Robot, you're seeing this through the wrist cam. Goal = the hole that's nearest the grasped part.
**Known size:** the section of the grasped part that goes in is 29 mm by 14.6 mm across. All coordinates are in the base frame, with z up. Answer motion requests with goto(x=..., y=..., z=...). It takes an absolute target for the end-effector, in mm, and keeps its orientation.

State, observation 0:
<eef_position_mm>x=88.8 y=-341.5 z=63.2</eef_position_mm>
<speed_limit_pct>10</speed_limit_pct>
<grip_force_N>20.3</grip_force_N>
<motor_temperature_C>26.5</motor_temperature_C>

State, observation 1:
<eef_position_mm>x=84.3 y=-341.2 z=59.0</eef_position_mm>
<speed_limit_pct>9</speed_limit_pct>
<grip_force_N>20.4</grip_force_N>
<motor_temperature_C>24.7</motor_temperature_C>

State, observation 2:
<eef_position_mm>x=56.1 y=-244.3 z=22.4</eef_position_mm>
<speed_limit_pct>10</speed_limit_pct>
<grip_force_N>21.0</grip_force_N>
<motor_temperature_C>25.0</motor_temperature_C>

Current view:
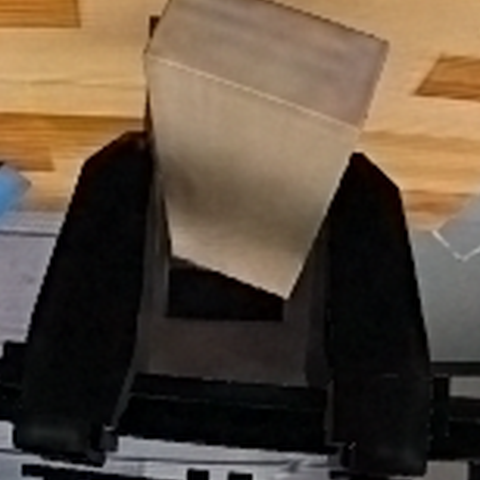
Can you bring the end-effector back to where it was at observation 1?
goto(x=84.3, y=-341.2, z=59.0)

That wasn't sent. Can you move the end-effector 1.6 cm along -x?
goto(x=40.1, y=-244.3, z=22.4)
